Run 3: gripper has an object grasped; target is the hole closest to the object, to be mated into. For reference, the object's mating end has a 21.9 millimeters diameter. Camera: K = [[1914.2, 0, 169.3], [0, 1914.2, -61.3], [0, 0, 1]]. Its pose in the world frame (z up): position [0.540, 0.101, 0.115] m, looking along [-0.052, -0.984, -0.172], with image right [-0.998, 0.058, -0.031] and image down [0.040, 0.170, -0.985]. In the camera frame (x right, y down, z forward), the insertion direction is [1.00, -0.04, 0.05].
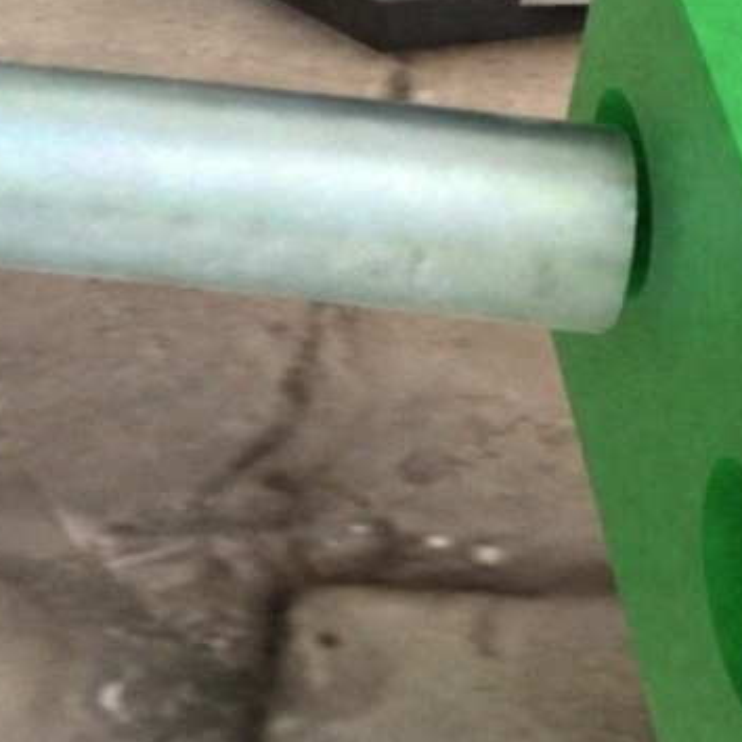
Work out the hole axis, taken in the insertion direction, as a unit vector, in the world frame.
[-1.00, 0.00, 0.00]
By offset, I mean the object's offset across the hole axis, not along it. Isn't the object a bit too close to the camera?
Yes
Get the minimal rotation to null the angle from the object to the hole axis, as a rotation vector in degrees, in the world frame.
[0, 7, 5]
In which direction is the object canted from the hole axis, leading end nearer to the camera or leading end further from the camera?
nearer
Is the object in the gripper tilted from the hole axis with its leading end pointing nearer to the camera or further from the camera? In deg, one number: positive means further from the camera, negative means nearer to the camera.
-3
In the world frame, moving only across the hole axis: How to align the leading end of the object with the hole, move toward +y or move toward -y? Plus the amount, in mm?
9 mm -y
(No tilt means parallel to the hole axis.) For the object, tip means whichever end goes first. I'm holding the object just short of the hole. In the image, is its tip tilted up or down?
Down
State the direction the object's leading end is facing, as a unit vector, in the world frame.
[-0.99, 0.09, -0.12]
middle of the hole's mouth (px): (619, 193)
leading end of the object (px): (615, 229)
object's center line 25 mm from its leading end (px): (375, 205)
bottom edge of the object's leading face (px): (608, 335)
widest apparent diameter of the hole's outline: 214 px
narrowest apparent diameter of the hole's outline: 59 px
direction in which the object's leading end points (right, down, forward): [1.00, 0.10, -0.01]
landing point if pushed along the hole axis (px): (643, 228)
